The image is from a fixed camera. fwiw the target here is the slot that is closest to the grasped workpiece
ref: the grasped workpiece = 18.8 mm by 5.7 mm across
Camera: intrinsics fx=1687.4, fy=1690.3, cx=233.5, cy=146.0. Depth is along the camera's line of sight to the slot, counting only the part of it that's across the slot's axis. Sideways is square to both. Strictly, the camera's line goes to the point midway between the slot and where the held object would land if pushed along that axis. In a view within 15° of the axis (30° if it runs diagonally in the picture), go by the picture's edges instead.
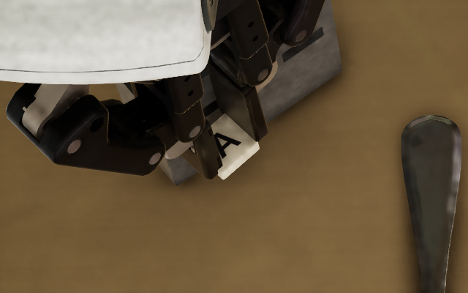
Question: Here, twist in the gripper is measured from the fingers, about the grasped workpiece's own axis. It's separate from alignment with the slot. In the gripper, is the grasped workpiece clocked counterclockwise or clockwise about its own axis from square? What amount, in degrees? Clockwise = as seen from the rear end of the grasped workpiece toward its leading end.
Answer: Clockwise, 0.3°
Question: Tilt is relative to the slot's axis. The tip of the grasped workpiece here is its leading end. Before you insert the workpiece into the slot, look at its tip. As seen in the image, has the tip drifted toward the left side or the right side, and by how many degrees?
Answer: The left side, 6.4 degrees
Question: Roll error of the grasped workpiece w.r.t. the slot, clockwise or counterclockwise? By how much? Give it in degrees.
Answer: Clockwise, 0.2°
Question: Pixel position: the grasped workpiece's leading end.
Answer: (208, 131)
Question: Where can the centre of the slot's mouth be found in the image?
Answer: (216, 104)
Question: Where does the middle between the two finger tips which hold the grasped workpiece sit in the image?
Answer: (216, 141)
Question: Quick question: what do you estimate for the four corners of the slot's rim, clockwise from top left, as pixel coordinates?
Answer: (194, 114), (236, 85), (238, 94), (197, 122)
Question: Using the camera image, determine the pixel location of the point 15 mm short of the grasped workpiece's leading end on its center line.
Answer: (234, 155)
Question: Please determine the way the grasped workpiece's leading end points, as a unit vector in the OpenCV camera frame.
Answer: [-0.66, -0.60, 0.45]
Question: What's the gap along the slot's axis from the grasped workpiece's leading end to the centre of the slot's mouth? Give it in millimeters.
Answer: 7.1 mm
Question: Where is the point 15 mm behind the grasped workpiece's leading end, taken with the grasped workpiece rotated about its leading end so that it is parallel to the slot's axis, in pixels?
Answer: (230, 158)
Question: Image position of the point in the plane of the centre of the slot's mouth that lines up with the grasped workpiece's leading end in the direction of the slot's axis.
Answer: (197, 119)
